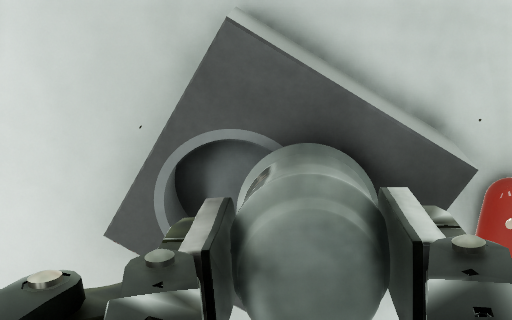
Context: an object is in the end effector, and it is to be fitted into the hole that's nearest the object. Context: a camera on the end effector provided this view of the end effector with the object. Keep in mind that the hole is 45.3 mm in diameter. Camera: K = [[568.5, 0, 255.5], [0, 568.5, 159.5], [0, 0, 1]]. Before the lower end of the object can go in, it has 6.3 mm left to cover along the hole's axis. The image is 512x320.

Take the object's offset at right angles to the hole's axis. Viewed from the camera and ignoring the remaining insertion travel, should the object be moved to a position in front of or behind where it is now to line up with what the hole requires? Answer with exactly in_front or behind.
behind

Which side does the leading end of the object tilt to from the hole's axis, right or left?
Right

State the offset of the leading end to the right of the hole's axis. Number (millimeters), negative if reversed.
24

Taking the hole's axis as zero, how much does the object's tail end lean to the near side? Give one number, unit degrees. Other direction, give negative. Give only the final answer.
13

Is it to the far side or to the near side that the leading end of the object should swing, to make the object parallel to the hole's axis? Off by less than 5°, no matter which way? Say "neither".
Near side

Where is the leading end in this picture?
(307, 212)

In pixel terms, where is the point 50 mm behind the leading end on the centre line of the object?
(309, 256)

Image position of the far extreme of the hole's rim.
(230, 266)

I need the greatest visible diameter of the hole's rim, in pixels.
139 px

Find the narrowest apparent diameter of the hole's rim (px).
126 px

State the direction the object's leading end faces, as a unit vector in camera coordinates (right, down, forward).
[0.08, -0.11, 0.99]

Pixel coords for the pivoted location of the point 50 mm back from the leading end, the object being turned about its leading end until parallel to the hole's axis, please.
(315, 303)

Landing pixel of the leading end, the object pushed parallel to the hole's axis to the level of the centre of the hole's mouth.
(306, 204)
